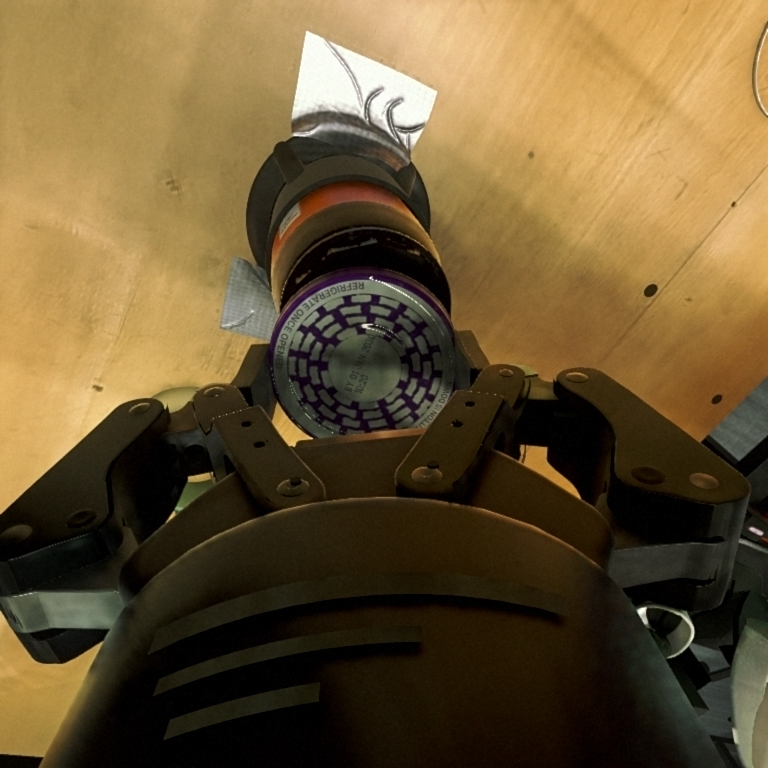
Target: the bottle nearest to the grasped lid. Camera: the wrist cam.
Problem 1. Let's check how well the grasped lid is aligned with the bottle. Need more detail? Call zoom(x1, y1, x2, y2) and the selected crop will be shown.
zoom(180, 190, 490, 500)
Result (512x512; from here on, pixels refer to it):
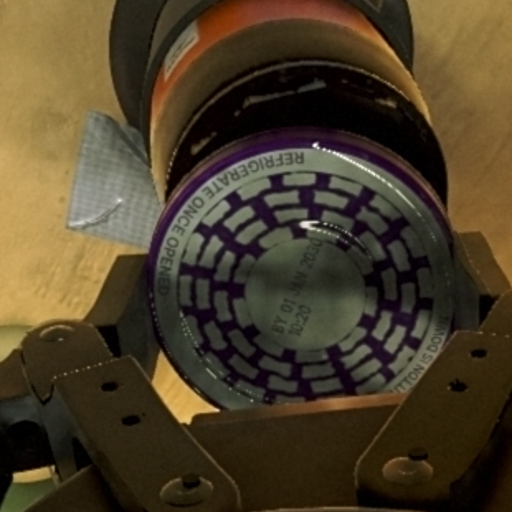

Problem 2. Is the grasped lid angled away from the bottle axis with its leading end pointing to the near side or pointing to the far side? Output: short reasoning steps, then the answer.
If it were straight, the grasped lid would be seen about 30° from end-on
It's seen about 21° from end-on
Its back end leans 30 - 21 = 9° to the near side, so its leading end points to the far side
Answer: far side

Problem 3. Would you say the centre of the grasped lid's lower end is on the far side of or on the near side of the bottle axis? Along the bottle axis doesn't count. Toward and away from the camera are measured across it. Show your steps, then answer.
Leading end at x=305, y=282, bottle at x=315, y=224
Gap along the axis ≈ 7.8 mm
Pushed straight on, it lands at x=300, y=265
Its miss has a component of 35.3 px to the far side
Scale that way ≈ 4.03 px/mm
Offset = 35.3 / 4.03 = 8.8 mm
Answer: far side

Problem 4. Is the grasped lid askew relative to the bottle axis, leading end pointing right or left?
right

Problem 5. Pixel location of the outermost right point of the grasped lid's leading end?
x=456, y=241

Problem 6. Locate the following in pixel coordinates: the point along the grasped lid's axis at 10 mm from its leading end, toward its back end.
x=305, y=300

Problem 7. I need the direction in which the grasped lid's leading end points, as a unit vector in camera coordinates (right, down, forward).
[-0.04, -0.40, 0.92]

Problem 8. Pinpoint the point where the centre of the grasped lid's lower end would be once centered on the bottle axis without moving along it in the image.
x=321, y=240
